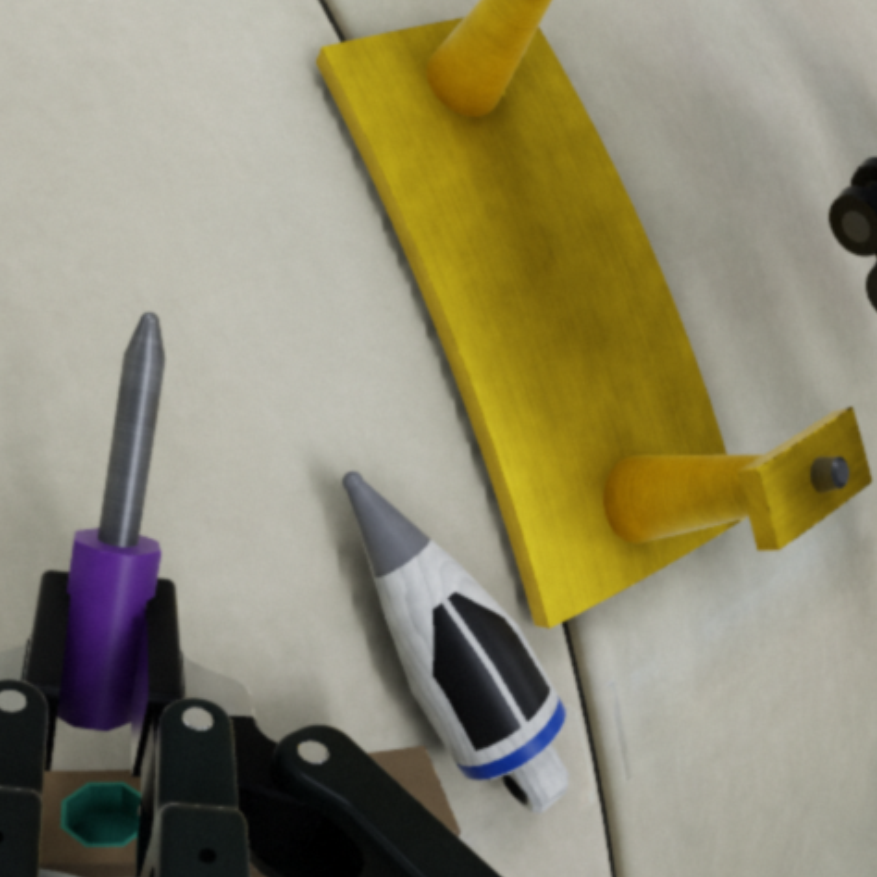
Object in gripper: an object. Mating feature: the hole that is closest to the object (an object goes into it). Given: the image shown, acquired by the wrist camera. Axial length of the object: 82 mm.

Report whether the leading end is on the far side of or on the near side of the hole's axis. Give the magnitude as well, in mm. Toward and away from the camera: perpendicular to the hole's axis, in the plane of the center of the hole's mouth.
far side, 2.9 mm
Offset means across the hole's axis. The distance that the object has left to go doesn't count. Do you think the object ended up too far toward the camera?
No
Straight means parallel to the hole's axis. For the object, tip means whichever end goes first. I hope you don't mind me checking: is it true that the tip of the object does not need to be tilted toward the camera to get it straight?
Yes
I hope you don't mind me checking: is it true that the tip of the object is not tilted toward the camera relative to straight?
No
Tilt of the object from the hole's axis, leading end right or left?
left
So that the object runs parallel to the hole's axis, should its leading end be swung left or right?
right
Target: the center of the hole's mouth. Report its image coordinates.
(105,813)
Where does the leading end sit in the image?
(90,710)
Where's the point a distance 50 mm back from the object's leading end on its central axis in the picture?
(126,480)
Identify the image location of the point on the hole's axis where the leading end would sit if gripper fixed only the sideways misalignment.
(100,719)
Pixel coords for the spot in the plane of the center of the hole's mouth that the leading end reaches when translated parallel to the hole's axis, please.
(96,804)
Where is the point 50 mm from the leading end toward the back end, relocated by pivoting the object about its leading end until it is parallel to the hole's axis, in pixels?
(78,500)
